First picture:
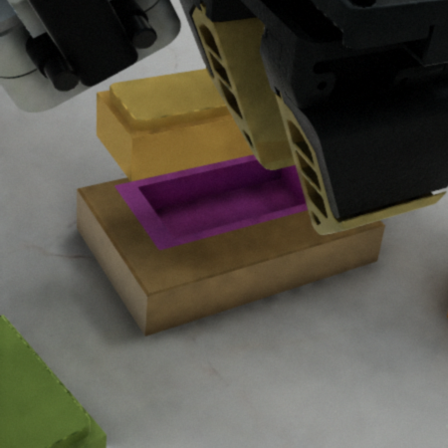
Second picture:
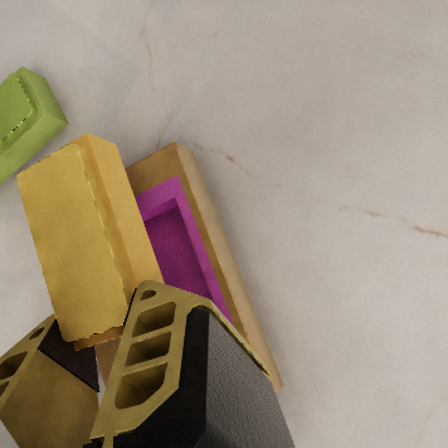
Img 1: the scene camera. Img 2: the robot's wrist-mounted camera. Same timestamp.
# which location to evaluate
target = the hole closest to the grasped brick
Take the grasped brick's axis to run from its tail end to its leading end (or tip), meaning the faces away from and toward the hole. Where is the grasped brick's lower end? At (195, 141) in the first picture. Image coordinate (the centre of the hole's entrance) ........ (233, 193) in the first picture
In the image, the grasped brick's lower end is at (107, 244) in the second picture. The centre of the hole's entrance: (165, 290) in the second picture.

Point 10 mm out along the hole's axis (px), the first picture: (235, 173)
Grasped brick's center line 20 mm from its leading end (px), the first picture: (198, 97)
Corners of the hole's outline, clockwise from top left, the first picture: (137, 187), (284, 153), (324, 198), (174, 238)
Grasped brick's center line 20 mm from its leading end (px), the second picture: (75, 242)
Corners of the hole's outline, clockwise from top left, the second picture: (106, 230), (175, 197), (235, 361), (155, 382)
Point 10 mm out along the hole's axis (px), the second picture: (154, 291)
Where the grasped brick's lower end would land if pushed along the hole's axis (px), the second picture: (147, 246)
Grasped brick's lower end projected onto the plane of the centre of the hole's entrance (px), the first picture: (190, 205)
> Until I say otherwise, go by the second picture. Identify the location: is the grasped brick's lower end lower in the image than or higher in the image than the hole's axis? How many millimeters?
Higher, 18 mm
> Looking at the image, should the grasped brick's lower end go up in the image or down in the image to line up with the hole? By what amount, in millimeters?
Down, 18 mm
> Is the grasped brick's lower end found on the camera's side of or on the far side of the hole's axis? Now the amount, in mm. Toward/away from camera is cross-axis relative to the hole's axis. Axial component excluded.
Far side, 7 mm
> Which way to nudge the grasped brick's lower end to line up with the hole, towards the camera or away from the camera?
Towards
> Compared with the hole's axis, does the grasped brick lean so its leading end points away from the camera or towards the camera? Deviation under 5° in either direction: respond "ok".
ok
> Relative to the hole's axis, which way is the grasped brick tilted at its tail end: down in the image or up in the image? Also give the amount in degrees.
0°
